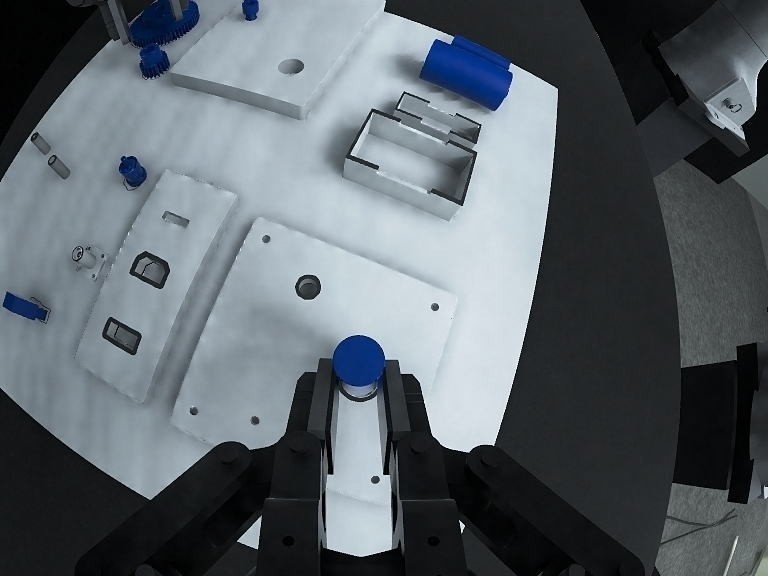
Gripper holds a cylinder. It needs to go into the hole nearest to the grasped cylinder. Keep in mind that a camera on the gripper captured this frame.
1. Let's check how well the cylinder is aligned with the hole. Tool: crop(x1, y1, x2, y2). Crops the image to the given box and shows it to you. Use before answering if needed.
crop(310, 330, 420, 440)
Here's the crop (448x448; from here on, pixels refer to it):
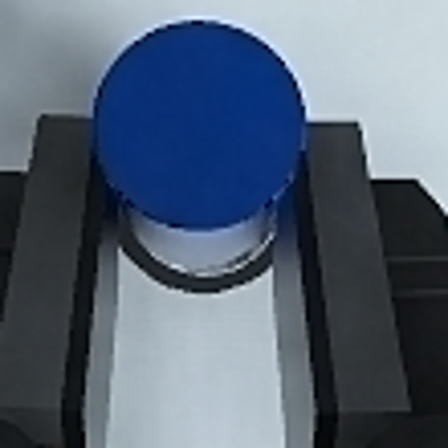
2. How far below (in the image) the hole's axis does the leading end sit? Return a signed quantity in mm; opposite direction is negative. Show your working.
Leading end at (197, 194), hole at (205, 199)
Gap along the axis ≈ 8.5 mm
Pushed straight in, it lands at (188, 195)
Its miss has a component of 4.3 px toward the top of the picture
Scale that way ≈ 8.79 px/mm
Offset = 4.3 / 8.79 = 0.5 mm
Final answer: -0.5
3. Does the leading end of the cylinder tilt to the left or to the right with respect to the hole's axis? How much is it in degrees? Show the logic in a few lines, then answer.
Leading end at (197, 194)
30 mm back along its center line: (198, 157)
If it were straight, that would be at (236, 193)
The difference has a component of 37.6 px to the left
At about 11.43 px/mm, that's 37.6 / 11.43 = 3.3 mm
Its tail end leans asin(3.3 / 30) = 6° that way, so its leading end points to the right
Final answer: Right, 6 degrees
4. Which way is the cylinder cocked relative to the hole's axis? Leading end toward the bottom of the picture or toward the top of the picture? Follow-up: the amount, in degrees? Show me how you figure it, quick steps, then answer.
Leading end at (197, 194)
30 mm back along its center line: (198, 157)
If it were straight, that would be at (236, 193)
The difference has a component of 35.0 px toward the top of the picture
At about 11.42 px/mm, that's 35.0 / 11.42 = 3.1 mm
Its tail end leans asin(3.1 / 30) = 6° that way, so its leading end points toward the bottom of the picture
Final answer: Down, 6 degrees
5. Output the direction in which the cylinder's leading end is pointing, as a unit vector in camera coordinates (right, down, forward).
[-0.07, 0.35, 0.93]
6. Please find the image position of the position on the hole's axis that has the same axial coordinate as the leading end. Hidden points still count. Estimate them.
(214, 199)
